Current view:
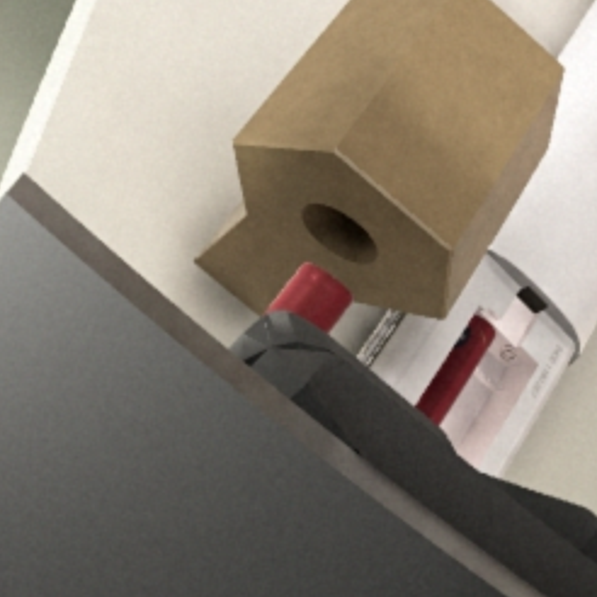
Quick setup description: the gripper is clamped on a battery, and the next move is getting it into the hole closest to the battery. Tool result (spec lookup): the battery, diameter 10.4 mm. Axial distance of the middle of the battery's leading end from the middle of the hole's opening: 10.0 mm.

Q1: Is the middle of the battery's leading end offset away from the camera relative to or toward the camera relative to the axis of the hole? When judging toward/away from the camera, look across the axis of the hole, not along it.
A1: toward
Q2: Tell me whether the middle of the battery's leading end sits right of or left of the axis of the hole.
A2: right
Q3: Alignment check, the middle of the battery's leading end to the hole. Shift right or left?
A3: left
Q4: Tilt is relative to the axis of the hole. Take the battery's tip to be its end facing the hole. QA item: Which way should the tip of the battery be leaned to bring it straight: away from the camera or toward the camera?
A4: The tip should be leaned 13.4° away from the camera.
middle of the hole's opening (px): (339, 234)
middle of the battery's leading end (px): (331, 278)
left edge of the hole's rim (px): (302, 208)
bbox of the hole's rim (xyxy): [301, 203, 377, 264]
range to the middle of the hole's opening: 17.6 cm
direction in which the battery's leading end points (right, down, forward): [0.60, -0.74, 0.30]
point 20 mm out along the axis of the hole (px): (274, 324)
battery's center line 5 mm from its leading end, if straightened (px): (314, 302)
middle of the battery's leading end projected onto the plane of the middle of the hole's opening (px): (363, 233)
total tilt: 13.5°
